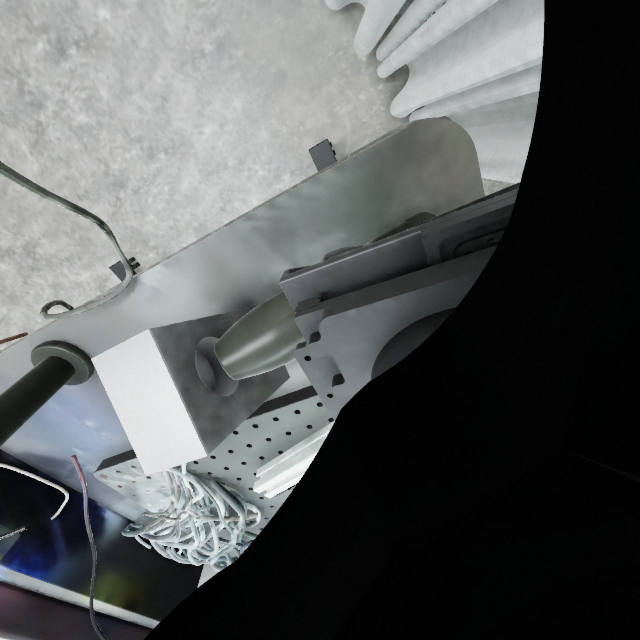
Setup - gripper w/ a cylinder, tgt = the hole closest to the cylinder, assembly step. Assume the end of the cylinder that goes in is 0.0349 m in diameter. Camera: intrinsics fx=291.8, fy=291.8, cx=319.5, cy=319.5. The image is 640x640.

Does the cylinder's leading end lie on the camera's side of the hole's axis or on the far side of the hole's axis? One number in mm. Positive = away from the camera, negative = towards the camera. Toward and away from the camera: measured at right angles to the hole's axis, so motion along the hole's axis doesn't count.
-0.3

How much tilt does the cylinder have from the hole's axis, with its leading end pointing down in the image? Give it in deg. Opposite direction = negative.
7

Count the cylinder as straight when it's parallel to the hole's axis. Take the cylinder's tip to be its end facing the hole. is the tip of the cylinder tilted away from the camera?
no

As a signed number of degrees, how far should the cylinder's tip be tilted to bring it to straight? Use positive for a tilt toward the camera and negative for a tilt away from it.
-23°

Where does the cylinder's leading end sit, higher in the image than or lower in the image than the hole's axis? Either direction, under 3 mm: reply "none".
none

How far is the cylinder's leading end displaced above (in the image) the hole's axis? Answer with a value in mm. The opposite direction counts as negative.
0.4

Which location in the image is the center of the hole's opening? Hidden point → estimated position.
(219, 365)

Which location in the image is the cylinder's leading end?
(224, 362)

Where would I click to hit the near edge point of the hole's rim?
(198, 374)

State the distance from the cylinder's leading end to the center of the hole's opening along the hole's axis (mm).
4.8

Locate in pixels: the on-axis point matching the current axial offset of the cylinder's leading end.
(225, 362)

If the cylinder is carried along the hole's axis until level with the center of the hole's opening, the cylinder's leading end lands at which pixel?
(218, 365)

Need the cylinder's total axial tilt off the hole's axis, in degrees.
24
